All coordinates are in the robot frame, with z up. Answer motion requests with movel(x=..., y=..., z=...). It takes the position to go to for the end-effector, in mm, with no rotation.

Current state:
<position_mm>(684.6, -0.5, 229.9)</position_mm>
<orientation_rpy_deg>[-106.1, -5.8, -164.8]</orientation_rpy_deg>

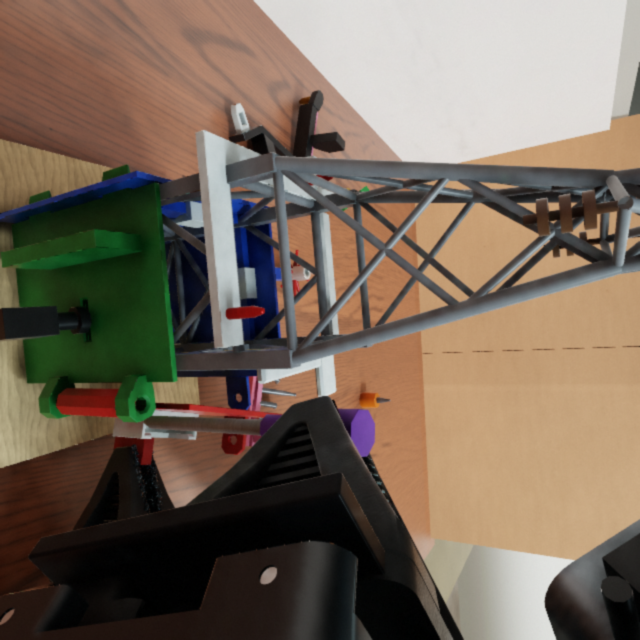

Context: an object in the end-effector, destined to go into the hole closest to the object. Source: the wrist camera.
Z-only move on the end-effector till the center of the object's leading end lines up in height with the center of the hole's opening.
movel(x=684.6, y=-0.5, z=225.8)
